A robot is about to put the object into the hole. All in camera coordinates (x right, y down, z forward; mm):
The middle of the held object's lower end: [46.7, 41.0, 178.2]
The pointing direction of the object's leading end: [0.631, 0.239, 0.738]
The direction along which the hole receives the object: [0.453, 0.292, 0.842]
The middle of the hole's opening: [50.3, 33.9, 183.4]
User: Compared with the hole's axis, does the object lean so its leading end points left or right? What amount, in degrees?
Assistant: right, 12 degrees
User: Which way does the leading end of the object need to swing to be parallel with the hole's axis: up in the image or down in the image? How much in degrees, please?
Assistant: down, 1 degree
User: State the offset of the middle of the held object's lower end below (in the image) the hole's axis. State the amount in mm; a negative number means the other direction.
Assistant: 8.3
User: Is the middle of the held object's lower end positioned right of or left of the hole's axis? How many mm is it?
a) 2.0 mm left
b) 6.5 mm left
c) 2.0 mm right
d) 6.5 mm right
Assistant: a
